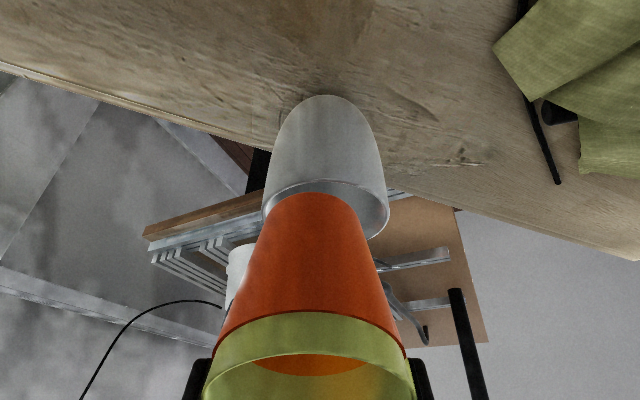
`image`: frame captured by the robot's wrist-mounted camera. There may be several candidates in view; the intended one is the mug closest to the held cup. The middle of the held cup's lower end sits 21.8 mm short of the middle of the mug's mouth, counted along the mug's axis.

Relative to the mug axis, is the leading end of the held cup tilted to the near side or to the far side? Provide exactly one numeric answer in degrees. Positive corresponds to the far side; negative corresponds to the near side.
20

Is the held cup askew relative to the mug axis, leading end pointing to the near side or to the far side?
Far side

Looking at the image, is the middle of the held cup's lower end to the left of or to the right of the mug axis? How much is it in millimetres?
Left, 8.3 mm

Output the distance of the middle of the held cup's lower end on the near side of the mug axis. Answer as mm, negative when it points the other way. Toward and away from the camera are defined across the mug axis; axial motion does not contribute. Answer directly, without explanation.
23.3

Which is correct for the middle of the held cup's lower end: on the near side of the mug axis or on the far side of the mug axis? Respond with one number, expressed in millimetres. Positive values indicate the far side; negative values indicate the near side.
-23.3

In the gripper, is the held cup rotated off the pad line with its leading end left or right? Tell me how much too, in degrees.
0°

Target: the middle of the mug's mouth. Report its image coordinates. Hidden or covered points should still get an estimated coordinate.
(325, 219)

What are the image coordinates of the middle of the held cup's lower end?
(312, 229)

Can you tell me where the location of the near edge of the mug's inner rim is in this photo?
(326, 182)

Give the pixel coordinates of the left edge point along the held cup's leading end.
(265, 228)

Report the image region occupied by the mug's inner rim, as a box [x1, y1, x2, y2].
[265, 182, 385, 247]

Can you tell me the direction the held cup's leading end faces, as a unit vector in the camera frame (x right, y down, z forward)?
[-0.01, -0.57, 0.82]

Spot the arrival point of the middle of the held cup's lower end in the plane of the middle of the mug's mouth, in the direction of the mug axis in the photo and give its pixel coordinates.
(313, 201)
